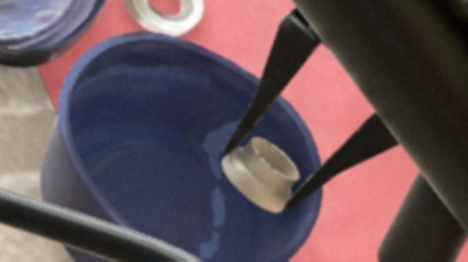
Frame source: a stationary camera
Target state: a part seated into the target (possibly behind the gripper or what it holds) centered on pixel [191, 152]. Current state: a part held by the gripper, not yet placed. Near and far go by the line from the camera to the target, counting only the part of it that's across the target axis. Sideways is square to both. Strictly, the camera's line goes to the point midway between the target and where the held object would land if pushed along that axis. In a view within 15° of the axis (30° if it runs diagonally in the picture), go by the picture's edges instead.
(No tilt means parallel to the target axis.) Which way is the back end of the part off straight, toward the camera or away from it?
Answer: Away from the camera, by 30°.

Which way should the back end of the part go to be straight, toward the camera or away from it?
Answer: Toward the camera, by 30°.

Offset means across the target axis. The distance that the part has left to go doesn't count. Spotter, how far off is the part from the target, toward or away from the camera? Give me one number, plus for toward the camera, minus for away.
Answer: +8.9 mm

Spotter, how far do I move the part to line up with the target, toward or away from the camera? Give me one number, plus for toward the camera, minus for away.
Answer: -8.9 mm
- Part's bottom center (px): (252, 184)
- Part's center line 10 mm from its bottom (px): (265, 170)
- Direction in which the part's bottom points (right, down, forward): [-0.62, 0.73, 0.29]
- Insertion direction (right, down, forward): [-0.41, 0.56, 0.72]
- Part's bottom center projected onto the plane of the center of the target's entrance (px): (234, 205)
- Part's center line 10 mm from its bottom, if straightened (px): (261, 174)
